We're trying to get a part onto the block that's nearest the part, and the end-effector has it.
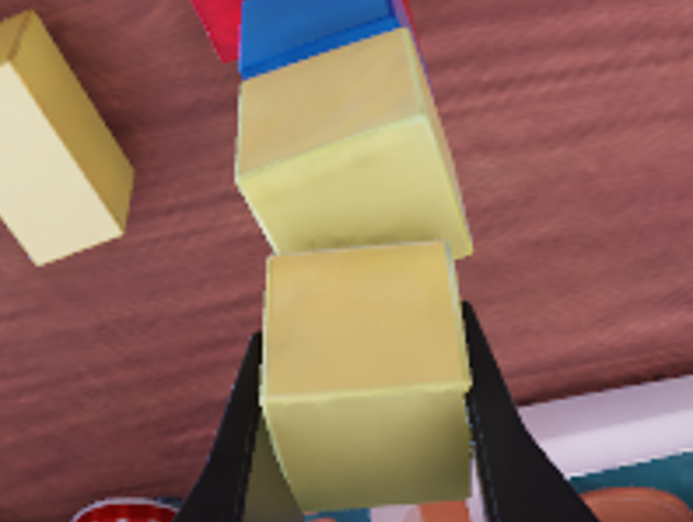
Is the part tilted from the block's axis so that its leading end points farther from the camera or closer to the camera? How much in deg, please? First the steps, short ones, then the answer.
If it were straight, the part would be seen about 44° from end-on
It's seen about 46° from end-on
Its back end leans 46 - 44 = 2° farther from the camera, so its leading end points closer to the camera
Answer: 2 degrees closer
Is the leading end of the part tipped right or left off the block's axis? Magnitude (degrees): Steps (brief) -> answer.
Leading end at [366, 310]
20 mm back along its center line: [371, 405]
If it were straight, that would be at [375, 402]
The difference has a component of 4.9 px left
At about 6.61 px/mm, that's 4.9 / 6.61 = 0.7 mm
Its back end leans asin(0.7 / 20) = 2° that way, so its leading end points right
Answer: 2 degrees right
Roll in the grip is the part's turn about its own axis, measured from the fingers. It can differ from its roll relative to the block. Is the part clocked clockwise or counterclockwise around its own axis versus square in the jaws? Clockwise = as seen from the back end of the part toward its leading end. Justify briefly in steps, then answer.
Across its leading end, its midline runs from [279, 317] to [454, 303]
Square in the fingers, that would run from [281, 323] to [453, 296]
So it's rolled about 6° clockwise
Answer: clockwise
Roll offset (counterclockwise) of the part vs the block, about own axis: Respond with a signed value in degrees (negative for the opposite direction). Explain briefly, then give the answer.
Across its leading end, its midline runs from [279, 317] to [454, 303]
Matched to the block, that would run from [285, 331] to [451, 288]
So it's rolled about 14° clockwise
Answer: -14
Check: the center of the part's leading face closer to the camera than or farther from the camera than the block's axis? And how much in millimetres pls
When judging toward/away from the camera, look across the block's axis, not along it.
16.7 mm farther
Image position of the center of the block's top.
[360, 217]
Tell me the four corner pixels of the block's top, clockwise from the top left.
[230, 177], [428, 113], [478, 255], [301, 308]
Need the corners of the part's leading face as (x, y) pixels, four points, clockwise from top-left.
[265, 252], [452, 236], [455, 361], [291, 374]
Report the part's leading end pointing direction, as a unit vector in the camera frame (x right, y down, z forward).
[-0.03, -0.76, 0.65]
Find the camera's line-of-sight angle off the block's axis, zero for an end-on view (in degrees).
39
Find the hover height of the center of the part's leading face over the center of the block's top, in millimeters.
3.5
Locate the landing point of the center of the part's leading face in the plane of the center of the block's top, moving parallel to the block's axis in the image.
[365, 295]
